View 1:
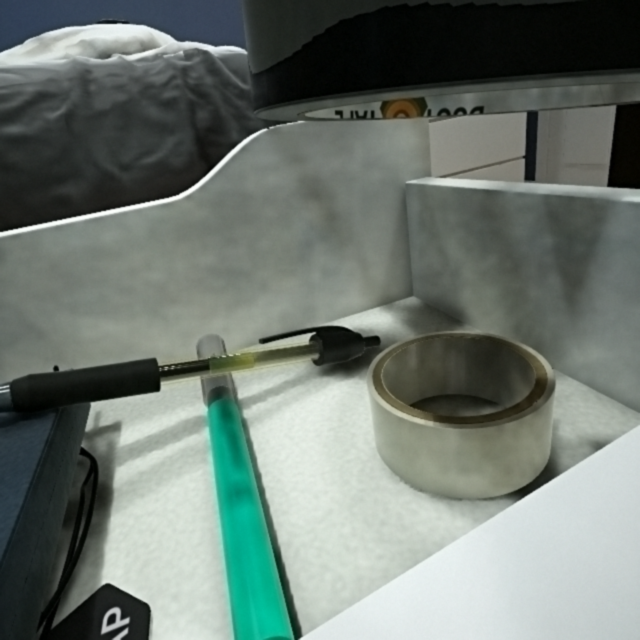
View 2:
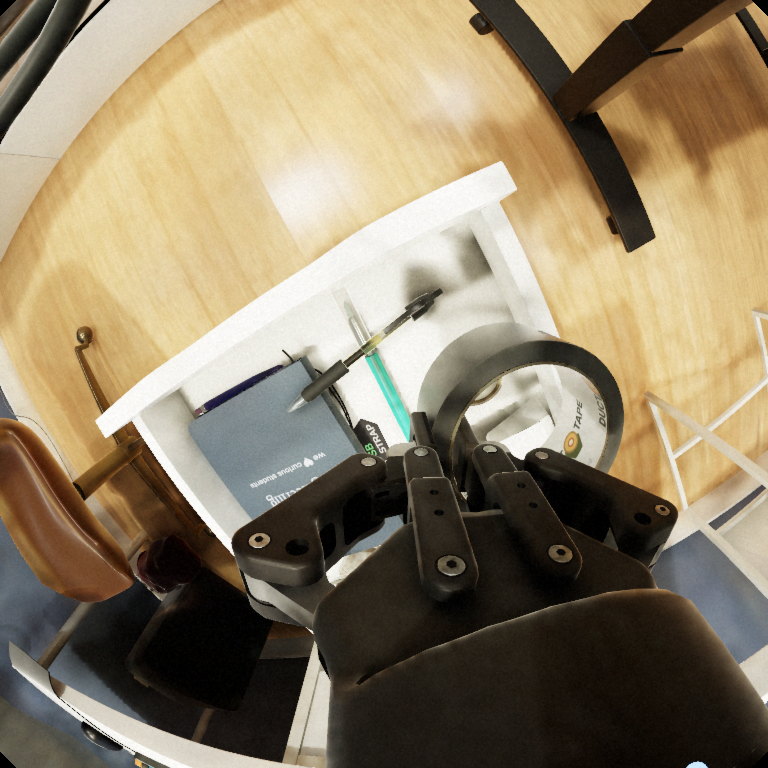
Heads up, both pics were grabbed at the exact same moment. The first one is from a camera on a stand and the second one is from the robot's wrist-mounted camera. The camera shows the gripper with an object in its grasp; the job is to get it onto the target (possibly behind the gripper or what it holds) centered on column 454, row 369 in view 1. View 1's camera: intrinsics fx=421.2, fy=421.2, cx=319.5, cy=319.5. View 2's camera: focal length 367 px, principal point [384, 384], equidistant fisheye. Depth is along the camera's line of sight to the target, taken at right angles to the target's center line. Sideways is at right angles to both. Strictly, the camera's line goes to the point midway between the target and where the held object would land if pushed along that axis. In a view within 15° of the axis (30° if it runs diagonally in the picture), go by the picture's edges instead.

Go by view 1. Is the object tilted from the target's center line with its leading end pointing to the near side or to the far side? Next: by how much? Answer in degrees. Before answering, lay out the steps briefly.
Leading end at [484, 111]
10 mm back along its center line: [489, 55]
If it were straight, that would be at [484, 56]
The difference has a component of 0.2 px to the far side
At about 0.5 px/mm, that's 0.2 / 0.5 = 0.4 mm
Its tail end leans asin(0.4 / 10) = 2° that way, so its leading end points to the near side
=> near side, 2°
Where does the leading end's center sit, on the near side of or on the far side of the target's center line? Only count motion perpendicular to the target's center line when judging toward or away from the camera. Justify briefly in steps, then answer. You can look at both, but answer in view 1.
View 1: leading end at [484, 111], target at [454, 369]
View 2: leading end at [502, 407], target at [472, 375]
Let g be the gap along the axis, d the offset away from view 1's camera, and s the offset to the right in view 1
s ≈ 7.9 mm
In view 1 it looks 54.4 mm out along the axis: 0.84 g + 0.54 d - 0.02 s = 54.4
In view 2 it looks 23.4 mm out along the axis: 0.35 g - 0.76 d + 0.55 s = 23.4
Solving: g = 62.5 mm, d = 3.7 mm
=> far side
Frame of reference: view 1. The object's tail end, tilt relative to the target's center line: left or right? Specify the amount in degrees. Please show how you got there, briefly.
Leading end at [484, 111]
10 mm back along its center line: [489, 55]
If it were straight, that would be at [484, 56]
The difference has a component of 5.5 px right
At about 5.43 px/mm, that's 5.5 / 5.43 = 1.0 mm
Its tail end leans asin(1.0 / 10) = 6° that way, so its leading end points left
=> right, 6°
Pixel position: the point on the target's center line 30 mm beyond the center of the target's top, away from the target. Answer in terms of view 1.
[450, 265]
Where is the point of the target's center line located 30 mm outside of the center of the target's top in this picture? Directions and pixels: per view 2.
[478, 390]
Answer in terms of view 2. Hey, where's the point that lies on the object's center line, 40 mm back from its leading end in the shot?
[528, 439]
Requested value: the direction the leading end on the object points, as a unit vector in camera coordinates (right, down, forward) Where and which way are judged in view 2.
[-0.02, -0.31, 0.95]
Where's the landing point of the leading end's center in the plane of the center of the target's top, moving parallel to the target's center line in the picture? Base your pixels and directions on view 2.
[483, 372]
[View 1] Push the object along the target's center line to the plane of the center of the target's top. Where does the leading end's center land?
[484, 363]
